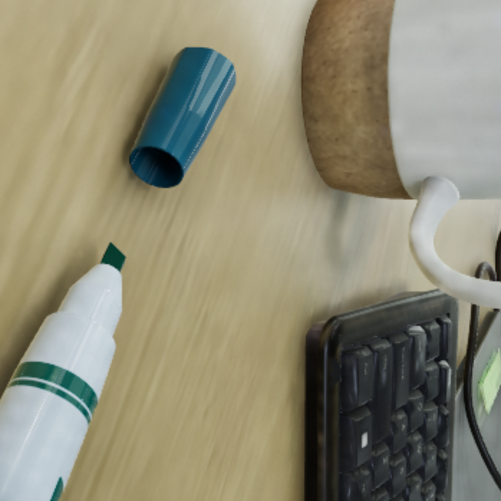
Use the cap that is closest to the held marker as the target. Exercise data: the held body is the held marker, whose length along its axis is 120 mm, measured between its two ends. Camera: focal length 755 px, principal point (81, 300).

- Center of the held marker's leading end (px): (115, 246)
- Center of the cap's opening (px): (156, 167)
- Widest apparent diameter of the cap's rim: 54 px
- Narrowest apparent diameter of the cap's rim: 36 px
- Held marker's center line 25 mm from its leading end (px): (74, 335)
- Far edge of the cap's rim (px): (148, 183)
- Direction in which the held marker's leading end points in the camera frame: [0.35, -0.76, 0.55]
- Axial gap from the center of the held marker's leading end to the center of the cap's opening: 25.6 mm
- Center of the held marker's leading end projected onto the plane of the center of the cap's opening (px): (156, 165)
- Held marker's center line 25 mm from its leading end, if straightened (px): (69, 338)
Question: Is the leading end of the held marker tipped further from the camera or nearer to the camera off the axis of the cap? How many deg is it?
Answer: 5° further
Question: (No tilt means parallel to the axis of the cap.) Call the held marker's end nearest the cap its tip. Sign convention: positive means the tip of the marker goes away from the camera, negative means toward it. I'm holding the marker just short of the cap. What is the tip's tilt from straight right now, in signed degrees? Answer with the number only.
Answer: 5
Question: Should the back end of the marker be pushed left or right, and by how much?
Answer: Left, 2°
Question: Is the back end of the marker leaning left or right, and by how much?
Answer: Right, 2°
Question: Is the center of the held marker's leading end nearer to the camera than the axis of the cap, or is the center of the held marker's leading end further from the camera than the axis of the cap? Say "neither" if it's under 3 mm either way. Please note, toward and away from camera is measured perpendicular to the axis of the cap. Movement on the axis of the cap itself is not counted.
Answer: neither
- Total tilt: 5°
